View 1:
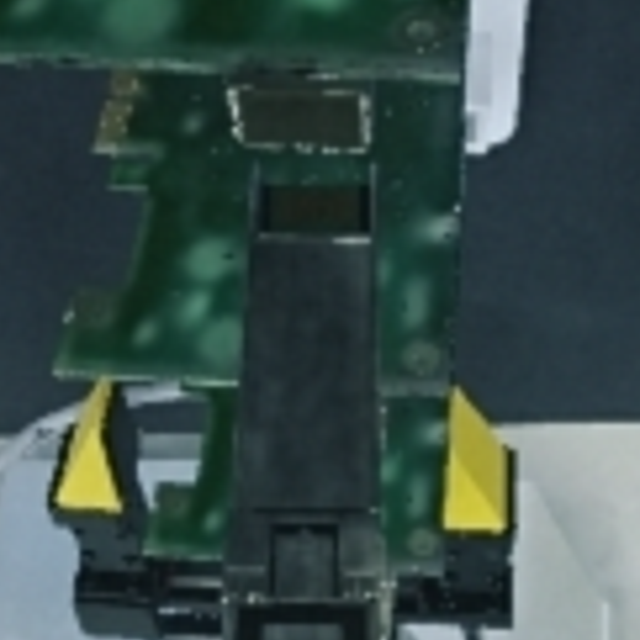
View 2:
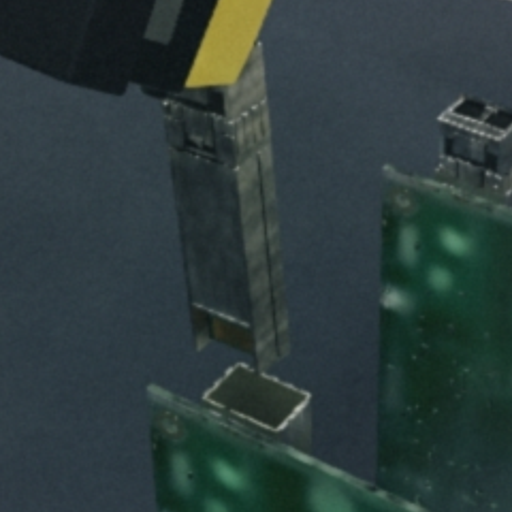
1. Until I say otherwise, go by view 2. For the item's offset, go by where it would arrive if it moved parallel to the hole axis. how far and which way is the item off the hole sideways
2 mm left
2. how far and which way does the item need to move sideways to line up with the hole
2 mm right
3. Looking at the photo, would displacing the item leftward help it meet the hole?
No
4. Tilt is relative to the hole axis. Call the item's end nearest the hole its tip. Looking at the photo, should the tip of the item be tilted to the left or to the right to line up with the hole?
To the left.
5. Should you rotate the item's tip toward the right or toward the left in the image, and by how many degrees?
Toward the left, 3°
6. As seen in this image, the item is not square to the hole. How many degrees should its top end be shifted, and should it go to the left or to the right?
3 degrees, to the right
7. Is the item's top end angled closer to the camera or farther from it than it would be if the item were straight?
It's angled farther from the camera.
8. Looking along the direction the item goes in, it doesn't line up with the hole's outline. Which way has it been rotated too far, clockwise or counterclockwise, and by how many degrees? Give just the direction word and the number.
clockwise 3
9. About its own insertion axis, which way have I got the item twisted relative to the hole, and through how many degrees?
Clockwise, through 3 degrees.
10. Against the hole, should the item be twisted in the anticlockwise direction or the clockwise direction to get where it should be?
anticlockwise
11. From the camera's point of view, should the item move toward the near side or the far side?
Toward the near side.
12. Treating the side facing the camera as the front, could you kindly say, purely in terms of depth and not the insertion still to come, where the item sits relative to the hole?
Behind it
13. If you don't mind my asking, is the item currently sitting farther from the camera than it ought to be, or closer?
farther
